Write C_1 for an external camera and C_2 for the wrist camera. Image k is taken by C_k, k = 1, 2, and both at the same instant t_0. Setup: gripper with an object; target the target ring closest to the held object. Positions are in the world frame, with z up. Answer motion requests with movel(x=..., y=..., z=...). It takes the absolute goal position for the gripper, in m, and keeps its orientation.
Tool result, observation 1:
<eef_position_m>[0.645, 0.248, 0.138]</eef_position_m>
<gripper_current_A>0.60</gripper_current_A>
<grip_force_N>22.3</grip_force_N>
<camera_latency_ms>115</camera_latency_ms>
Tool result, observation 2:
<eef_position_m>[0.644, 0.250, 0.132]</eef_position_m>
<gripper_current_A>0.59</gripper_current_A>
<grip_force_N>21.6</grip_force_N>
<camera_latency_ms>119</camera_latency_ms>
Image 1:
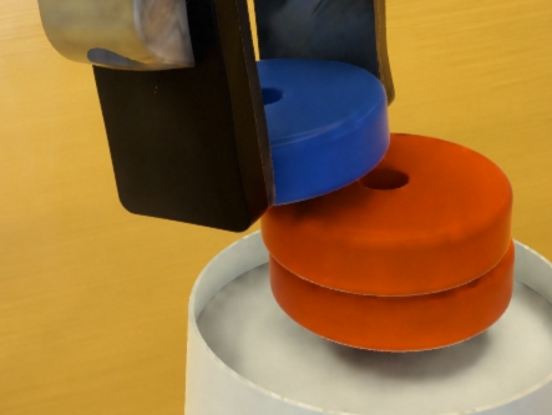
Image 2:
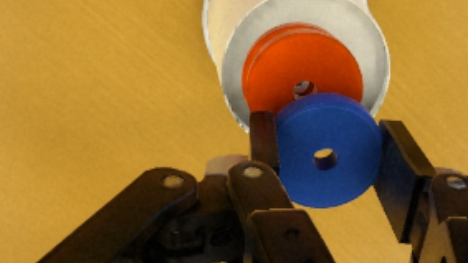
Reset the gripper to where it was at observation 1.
movel(x=0.645, y=0.248, z=0.138)
